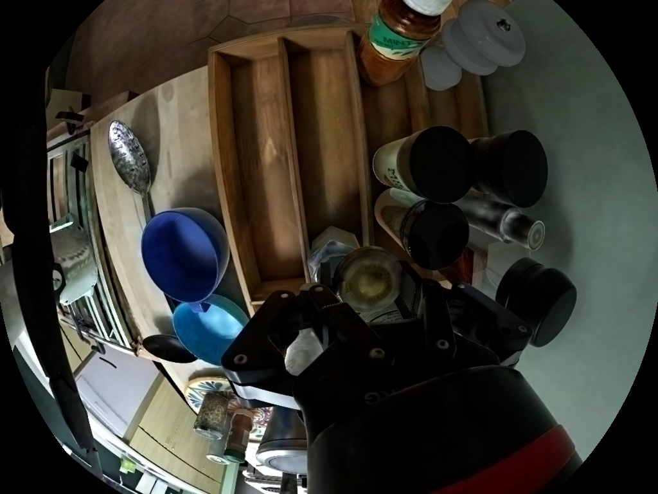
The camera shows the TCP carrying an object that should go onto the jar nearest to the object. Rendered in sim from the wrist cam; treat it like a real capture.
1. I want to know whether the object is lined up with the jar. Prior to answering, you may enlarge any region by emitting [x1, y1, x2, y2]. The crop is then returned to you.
[280, 180, 460, 360]
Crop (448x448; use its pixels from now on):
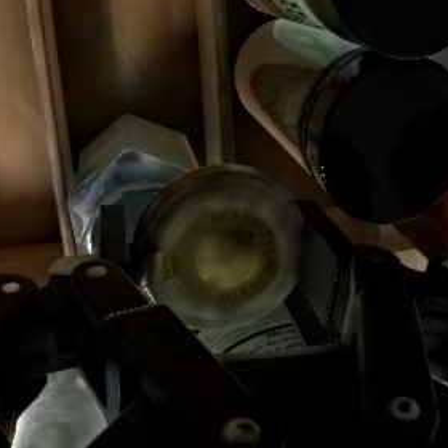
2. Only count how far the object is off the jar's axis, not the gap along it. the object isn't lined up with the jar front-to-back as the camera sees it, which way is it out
forward, toward the camera
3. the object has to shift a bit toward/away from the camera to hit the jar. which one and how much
away, 5.4 mm
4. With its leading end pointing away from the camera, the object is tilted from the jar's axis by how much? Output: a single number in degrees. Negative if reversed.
3
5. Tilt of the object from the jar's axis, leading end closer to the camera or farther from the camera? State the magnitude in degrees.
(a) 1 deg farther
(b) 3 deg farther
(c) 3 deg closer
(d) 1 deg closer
b
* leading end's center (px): (219, 247)
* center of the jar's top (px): (147, 250)
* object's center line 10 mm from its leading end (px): (226, 262)
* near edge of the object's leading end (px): (198, 166)
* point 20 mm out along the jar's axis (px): (153, 282)
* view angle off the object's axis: 27 deg
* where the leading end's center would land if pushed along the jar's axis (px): (207, 218)
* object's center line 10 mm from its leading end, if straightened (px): (226, 264)
